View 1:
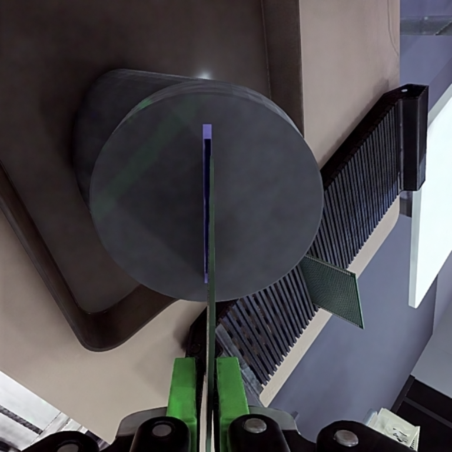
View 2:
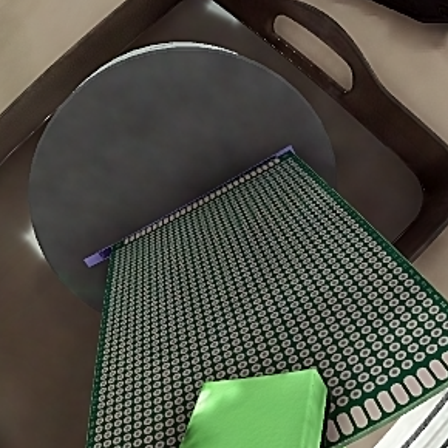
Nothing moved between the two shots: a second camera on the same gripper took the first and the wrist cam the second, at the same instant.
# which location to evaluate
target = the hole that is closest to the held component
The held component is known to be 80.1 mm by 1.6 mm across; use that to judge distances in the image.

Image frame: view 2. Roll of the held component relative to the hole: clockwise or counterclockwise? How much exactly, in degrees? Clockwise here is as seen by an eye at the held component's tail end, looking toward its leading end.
1.3° clockwise
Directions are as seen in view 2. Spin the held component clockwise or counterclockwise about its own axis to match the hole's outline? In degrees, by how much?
1.3° counterclockwise
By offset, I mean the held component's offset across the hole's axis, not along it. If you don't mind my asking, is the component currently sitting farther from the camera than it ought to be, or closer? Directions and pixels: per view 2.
closer
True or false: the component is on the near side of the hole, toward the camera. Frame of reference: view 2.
True
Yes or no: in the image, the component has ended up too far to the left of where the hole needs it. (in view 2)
No
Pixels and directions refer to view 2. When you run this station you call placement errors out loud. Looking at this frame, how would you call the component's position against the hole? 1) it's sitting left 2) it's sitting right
2
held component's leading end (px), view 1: (210, 224)
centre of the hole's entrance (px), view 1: (207, 212)
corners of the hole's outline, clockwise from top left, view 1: (203, 138), (210, 138), (211, 273), (205, 273)
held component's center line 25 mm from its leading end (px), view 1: (209, 249)
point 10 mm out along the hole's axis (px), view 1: (207, 220)
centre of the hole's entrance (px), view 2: (186, 210)
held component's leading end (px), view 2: (200, 200)
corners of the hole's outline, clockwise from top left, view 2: (98, 253), (275, 154), (279, 162), (102, 259)
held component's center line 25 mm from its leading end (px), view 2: (209, 228)
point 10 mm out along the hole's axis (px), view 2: (188, 220)
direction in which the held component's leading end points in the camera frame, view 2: [-0.06, -0.24, 0.97]
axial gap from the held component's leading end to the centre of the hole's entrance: 1.6 mm
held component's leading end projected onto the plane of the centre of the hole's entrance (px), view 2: (200, 199)
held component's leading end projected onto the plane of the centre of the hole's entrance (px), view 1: (210, 223)
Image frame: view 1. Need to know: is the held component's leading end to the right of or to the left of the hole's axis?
right
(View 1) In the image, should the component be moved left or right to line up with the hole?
Left
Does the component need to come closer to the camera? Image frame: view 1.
Yes.
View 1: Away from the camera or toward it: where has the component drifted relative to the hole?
Away from it
